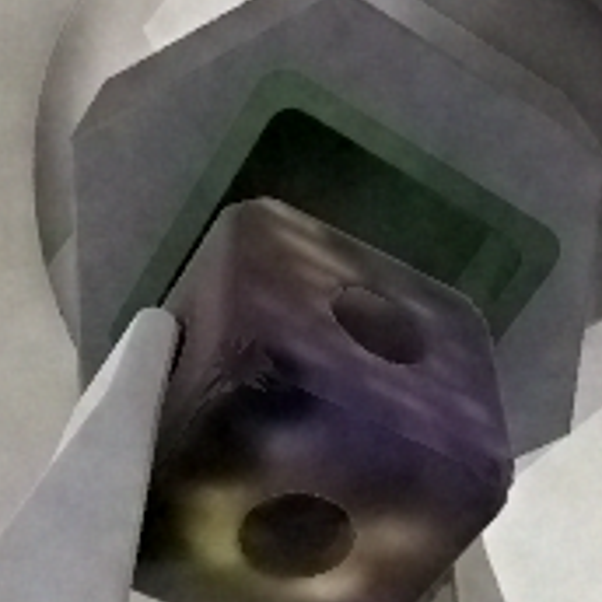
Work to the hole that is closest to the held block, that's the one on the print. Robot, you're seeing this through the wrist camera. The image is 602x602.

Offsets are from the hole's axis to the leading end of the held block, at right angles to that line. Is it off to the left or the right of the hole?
left

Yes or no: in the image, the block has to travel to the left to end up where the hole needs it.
No

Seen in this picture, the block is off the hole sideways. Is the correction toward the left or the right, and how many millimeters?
Toward the right, 4.3 mm

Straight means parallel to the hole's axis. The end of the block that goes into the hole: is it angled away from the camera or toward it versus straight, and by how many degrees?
Toward the camera, 13°

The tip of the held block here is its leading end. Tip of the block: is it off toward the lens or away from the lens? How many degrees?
Toward the lens, 13°
